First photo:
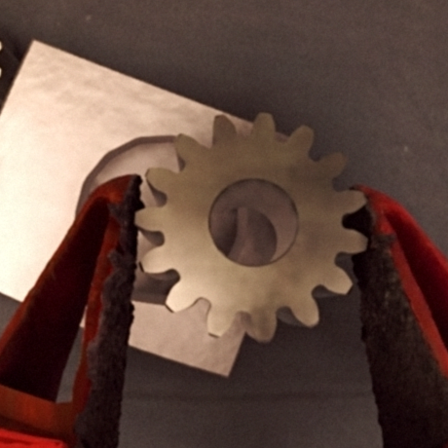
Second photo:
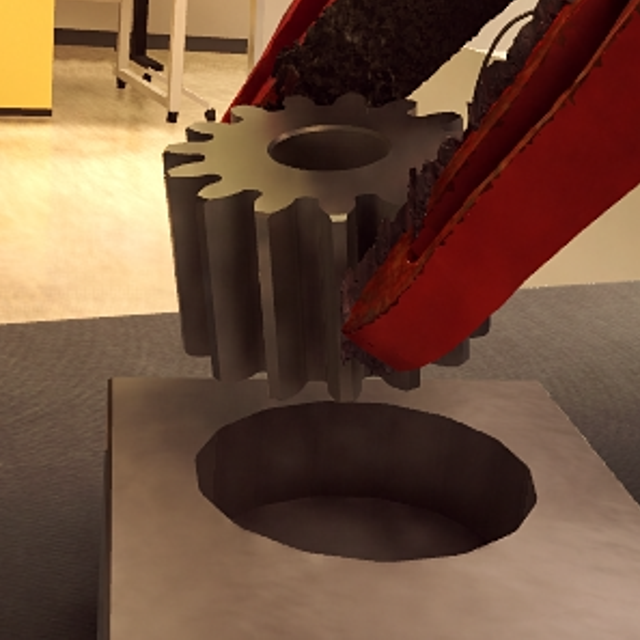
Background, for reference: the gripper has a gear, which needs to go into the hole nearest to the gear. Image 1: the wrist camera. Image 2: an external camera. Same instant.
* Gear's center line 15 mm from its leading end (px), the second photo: (333, 220)
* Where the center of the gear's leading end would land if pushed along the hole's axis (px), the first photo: (233, 237)
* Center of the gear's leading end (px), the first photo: (243, 240)
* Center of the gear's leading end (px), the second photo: (337, 318)
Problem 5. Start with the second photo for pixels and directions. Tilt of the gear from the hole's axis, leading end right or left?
Right
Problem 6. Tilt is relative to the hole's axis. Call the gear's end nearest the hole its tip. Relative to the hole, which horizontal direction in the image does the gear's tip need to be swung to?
Left
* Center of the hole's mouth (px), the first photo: (161, 220)
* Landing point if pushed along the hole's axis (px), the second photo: (328, 410)
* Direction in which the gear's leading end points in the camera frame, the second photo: [-0.02, 0.89, 0.45]
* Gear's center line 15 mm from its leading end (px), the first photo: (248, 230)
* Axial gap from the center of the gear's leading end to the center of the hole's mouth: 13.8 mm
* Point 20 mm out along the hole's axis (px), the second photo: (385, 323)
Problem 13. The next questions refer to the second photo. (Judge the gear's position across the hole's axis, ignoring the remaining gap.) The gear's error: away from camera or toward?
Away from the camera.
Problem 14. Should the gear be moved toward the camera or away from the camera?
toward the camera
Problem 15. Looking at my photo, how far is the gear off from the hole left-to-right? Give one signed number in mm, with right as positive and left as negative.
-6.2 mm
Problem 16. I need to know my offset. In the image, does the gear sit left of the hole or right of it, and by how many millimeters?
Left of it, 6.2 mm
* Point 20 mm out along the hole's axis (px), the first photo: (161, 223)
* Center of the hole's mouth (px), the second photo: (368, 470)
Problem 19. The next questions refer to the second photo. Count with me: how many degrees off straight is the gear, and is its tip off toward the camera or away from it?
10 degrees, away from the camera.
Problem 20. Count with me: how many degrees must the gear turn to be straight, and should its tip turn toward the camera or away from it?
10 degrees, toward the camera.
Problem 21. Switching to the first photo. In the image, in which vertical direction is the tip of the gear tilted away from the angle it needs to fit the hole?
Down
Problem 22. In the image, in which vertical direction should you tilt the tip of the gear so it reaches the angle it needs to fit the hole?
Up
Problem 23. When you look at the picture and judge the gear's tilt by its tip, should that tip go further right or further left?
The tip should go further left.
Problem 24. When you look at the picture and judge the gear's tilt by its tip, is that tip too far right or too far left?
The tip is too far right.
